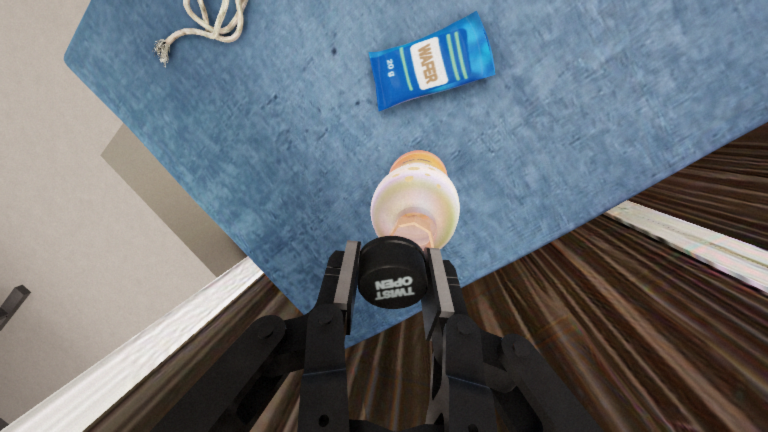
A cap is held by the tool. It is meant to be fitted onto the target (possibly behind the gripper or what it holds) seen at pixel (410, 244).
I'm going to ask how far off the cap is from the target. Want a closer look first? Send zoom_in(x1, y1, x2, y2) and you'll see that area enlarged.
zoom_in(320, 210, 460, 350)
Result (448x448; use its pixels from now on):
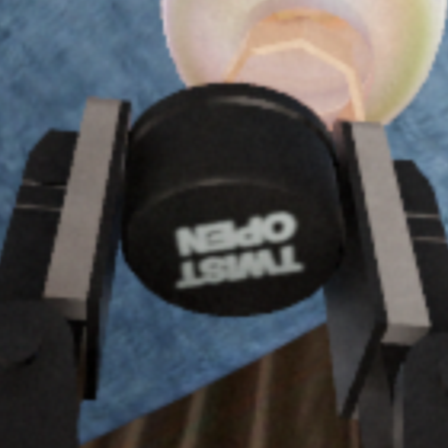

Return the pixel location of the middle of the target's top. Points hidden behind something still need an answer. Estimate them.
(289, 109)

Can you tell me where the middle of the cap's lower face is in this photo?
(229, 162)

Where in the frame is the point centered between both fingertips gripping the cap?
(227, 178)

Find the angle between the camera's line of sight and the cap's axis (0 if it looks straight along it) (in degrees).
46.5°

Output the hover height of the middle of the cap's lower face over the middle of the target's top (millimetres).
25 mm

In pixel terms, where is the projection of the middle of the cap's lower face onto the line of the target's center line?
(279, 177)

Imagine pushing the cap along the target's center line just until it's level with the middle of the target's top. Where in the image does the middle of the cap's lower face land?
(247, 97)

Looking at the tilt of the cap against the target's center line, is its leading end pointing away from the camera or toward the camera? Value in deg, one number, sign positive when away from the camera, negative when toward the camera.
-16.9

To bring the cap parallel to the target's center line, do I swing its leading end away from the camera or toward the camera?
Away

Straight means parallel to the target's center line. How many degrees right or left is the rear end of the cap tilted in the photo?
10.3° right.

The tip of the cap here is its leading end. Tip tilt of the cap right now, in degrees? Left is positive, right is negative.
+10.3°

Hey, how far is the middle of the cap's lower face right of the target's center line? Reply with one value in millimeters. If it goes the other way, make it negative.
-8
